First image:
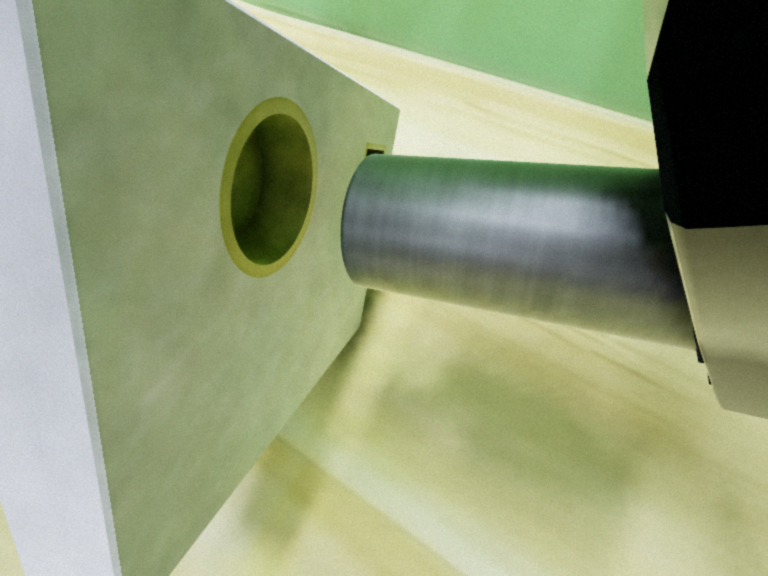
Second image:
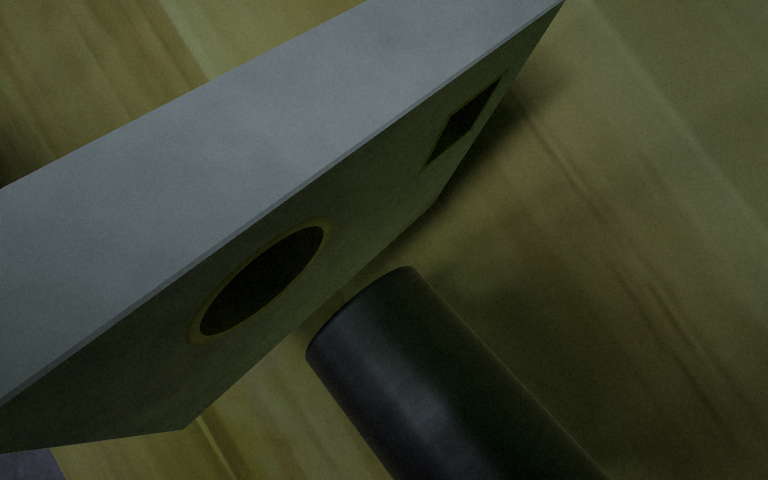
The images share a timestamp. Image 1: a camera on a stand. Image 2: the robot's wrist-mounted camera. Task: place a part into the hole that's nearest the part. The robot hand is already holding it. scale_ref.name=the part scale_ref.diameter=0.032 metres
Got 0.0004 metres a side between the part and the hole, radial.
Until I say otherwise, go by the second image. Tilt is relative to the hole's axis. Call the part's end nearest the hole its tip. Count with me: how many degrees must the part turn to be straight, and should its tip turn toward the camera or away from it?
9.3 degrees, toward the camera.
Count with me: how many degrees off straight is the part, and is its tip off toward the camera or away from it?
9.3 degrees, away from the camera.
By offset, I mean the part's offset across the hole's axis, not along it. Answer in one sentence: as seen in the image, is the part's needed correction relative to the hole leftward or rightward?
Its needed correction is leftward.
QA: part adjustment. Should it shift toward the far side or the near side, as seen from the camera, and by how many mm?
Near side, 5.9 mm
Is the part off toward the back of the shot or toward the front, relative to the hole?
Toward the back
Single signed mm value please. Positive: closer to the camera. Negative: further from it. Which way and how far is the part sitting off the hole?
-5.9
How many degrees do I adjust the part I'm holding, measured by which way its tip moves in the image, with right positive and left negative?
-4.8°
